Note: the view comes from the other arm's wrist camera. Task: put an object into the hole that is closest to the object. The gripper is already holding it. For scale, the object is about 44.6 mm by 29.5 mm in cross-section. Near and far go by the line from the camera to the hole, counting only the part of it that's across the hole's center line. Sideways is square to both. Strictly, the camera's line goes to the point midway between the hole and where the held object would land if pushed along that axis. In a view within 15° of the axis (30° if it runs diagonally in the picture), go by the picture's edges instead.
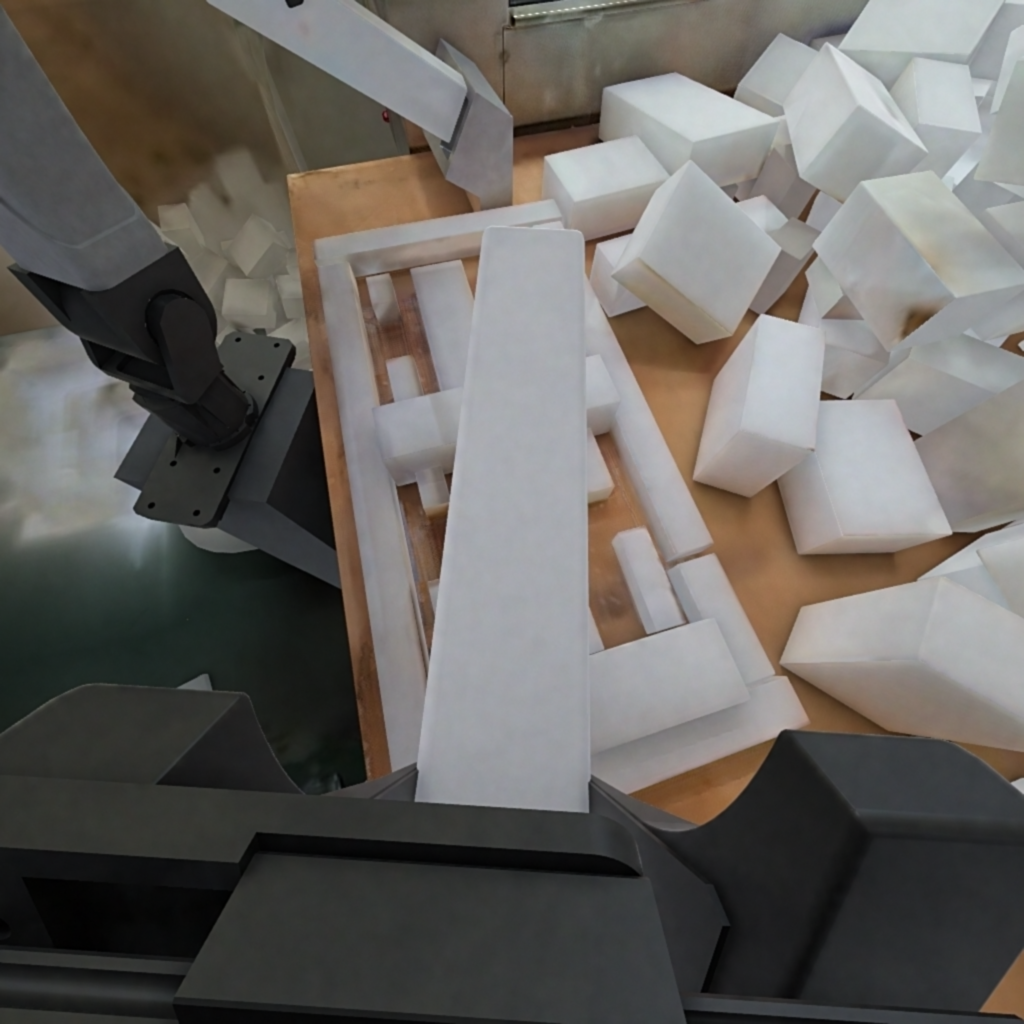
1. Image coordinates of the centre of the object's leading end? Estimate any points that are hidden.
(456, 110)

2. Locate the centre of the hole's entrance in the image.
(453, 124)

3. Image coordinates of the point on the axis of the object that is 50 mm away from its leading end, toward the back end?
(405, 78)

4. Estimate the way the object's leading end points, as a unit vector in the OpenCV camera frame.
[0.84, 0.06, 0.54]

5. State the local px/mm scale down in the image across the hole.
1.3

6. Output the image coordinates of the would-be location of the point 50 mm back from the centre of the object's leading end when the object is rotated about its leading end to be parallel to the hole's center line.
(406, 78)

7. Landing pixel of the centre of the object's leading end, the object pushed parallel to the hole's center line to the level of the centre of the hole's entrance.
(457, 111)

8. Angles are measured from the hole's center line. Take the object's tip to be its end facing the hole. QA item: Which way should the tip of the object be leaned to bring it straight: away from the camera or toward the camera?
The tip should be leaned 5° away from the camera.

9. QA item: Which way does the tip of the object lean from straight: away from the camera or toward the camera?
The tip leans 5° toward the camera.

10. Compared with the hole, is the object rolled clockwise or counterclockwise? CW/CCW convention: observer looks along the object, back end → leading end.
Clockwise

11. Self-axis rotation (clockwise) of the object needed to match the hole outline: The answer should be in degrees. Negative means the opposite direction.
-5

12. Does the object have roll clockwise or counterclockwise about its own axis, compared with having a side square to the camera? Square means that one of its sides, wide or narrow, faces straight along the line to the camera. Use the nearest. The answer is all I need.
Clockwise

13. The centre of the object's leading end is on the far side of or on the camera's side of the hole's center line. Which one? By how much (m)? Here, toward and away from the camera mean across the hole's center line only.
Can't tell exactly from this view: probably between 0.010 m to the camera's side and 0.002 m to the far side. A closer look or another angle would help.
